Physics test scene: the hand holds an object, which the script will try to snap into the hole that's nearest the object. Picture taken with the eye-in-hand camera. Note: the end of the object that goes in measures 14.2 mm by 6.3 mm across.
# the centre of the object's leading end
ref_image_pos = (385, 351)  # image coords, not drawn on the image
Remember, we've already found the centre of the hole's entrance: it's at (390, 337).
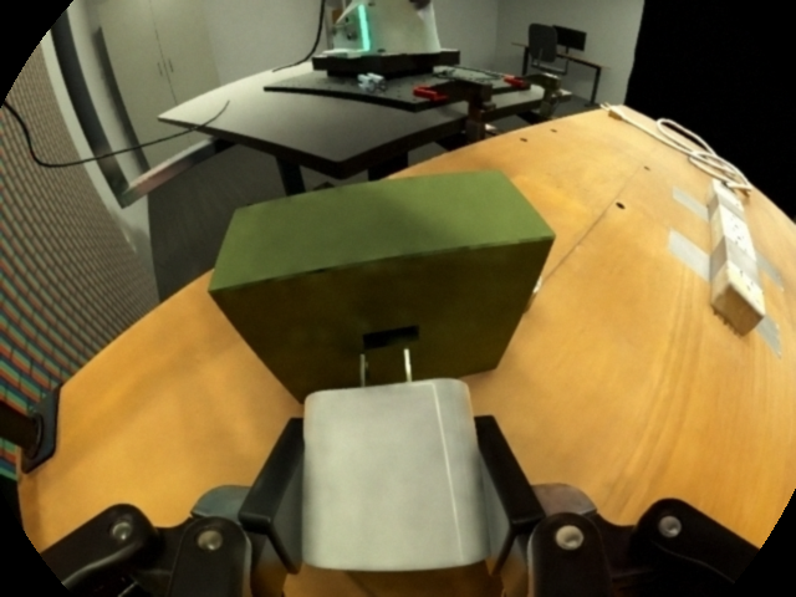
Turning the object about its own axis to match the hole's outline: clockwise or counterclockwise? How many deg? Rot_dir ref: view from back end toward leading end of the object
Clockwise, 6 degrees
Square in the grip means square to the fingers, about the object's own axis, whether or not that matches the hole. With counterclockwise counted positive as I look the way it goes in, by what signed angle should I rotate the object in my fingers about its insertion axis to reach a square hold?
-8°
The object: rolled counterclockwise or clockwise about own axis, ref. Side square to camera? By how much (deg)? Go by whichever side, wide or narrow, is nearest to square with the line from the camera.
Counterclockwise, 9 degrees
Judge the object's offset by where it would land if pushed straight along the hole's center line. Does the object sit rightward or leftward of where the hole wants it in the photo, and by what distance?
Leftward, 2 mm
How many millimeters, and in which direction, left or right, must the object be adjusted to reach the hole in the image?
2 mm, right
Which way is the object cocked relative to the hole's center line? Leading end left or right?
Right
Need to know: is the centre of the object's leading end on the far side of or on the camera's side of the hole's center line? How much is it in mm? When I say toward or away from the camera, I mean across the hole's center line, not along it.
Far side, 4 mm
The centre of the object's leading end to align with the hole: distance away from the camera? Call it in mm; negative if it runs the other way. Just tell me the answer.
-4
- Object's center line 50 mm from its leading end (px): (396, 530)
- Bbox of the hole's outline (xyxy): [360, 324, 419, 350]
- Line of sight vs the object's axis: 61 degrees
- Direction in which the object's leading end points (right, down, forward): [-0.06, -0.78, 0.62]
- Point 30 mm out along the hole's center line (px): (411, 441)
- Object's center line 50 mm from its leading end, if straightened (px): (420, 527)
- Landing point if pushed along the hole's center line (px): (384, 346)
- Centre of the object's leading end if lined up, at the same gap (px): (391, 342)
